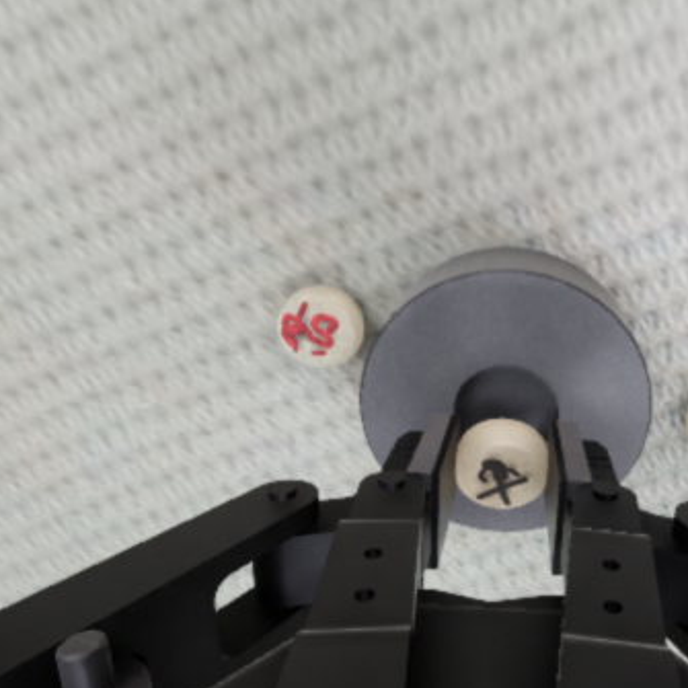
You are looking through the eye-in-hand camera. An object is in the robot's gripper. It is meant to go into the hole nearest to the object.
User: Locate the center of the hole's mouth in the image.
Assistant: [505, 414]
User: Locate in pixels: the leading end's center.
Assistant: [502, 450]
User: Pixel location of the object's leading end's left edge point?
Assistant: [458, 447]
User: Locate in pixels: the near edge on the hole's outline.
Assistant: [509, 365]
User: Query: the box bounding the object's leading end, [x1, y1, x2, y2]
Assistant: [458, 415, 547, 481]
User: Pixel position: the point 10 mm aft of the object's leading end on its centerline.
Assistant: [501, 477]
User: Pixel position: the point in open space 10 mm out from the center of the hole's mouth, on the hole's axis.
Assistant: [504, 431]
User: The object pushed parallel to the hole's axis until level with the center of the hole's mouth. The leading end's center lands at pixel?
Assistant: [504, 428]
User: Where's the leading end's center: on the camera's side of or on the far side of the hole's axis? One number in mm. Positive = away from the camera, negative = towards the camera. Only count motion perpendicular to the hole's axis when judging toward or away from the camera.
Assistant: 4.6
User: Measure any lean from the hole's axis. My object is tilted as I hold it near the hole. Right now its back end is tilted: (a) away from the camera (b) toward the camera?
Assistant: a
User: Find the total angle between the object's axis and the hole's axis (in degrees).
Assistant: 12°
